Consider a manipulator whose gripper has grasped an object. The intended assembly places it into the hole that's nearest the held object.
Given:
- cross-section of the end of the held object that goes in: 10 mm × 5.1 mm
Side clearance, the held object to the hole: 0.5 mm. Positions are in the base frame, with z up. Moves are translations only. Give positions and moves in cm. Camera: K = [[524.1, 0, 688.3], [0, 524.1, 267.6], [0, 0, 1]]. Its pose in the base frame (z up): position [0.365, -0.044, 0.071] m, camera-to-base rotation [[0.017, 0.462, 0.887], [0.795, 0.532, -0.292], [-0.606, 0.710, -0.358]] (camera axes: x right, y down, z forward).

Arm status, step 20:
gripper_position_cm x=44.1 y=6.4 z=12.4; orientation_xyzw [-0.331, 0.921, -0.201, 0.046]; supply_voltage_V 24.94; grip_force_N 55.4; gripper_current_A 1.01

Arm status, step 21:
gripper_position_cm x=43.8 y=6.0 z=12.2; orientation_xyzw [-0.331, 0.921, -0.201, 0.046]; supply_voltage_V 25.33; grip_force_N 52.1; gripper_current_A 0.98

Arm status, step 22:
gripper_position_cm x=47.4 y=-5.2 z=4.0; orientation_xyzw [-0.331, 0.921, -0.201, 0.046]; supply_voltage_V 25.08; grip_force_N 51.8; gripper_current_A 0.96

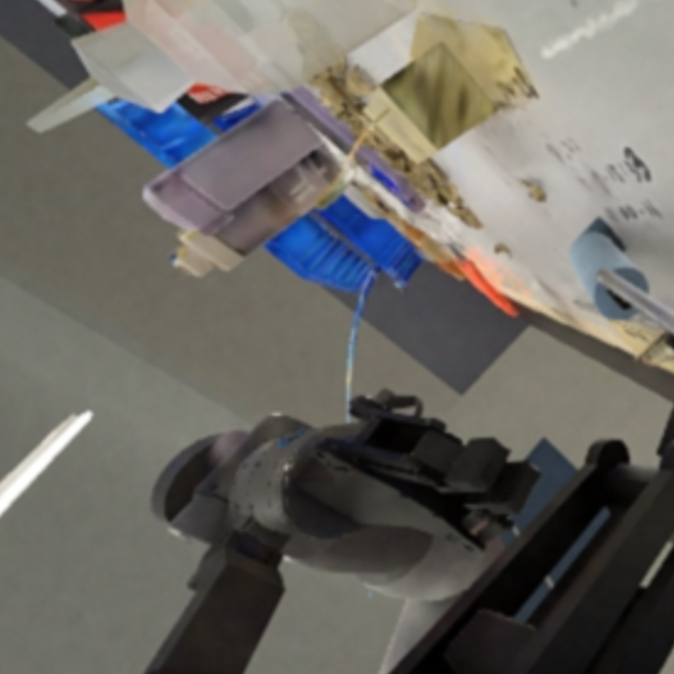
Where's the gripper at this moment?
x=47.4 y=-5.2 z=4.0
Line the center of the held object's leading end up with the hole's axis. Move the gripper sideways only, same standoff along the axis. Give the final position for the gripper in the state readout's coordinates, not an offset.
x=48.1 y=-4.6 z=4.0
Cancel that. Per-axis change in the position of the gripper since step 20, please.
x=3.3 y=-11.6 z=-8.4
